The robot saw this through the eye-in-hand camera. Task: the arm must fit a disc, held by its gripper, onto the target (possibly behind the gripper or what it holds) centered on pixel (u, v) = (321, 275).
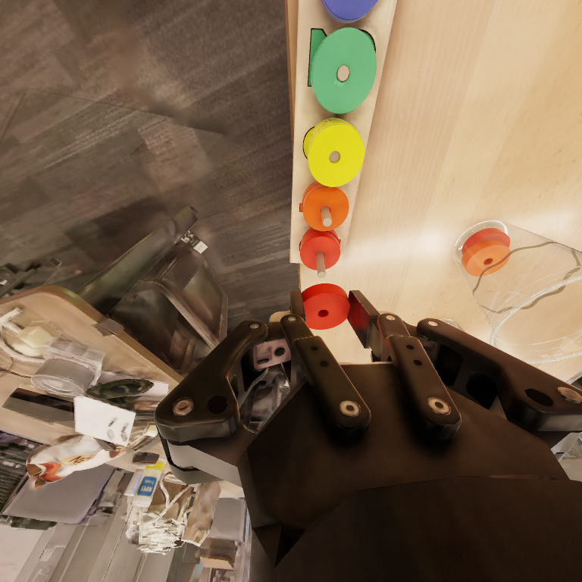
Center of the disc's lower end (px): (321,302)
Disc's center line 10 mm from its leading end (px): (324,312)
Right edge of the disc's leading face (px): (347,298)
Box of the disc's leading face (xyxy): [296, 282, 347, 319]
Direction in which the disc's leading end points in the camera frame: [-0.06, -0.67, 0.74]
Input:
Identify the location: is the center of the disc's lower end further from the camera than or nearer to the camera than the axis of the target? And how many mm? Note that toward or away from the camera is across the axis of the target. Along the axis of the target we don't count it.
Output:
0.9 mm nearer
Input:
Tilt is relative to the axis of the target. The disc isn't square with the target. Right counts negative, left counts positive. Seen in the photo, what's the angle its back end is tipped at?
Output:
-5°
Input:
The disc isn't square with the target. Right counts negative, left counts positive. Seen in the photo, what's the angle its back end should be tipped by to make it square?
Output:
5°
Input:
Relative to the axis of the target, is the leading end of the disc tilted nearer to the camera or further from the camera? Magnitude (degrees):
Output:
2 deg nearer
